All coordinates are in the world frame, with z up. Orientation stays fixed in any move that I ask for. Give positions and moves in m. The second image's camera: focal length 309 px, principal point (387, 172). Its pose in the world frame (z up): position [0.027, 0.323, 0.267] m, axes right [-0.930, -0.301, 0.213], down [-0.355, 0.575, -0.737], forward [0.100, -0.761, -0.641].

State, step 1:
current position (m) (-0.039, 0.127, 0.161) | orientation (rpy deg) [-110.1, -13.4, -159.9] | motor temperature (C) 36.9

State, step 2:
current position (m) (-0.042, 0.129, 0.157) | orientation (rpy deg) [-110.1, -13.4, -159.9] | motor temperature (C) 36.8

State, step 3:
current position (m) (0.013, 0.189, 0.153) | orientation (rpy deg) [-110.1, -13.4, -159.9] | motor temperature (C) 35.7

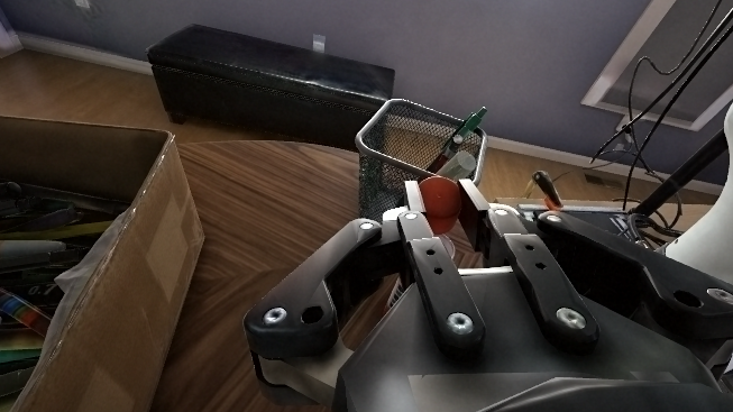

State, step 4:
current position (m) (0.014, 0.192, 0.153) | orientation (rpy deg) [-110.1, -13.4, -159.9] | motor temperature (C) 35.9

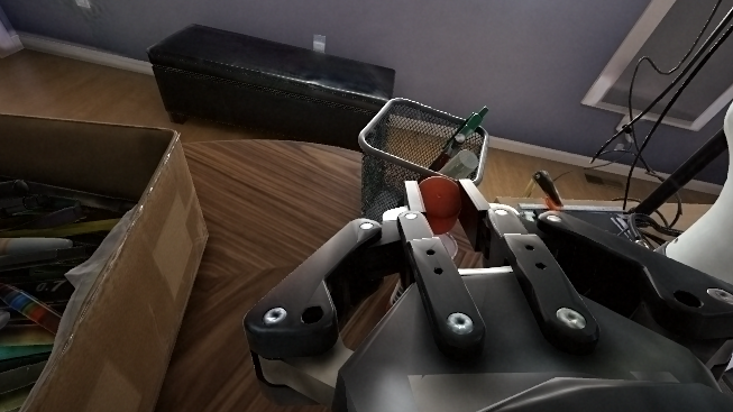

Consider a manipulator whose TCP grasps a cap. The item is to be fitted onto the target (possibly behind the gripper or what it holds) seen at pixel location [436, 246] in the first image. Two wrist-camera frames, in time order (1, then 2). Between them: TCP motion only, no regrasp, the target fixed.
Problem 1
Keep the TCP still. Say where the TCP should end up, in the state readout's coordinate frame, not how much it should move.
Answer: (0.014, 0.192, 0.153)
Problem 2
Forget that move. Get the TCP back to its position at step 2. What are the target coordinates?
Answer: (-0.042, 0.129, 0.157)
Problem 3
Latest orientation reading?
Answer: [-110.1, -13.4, -159.9]
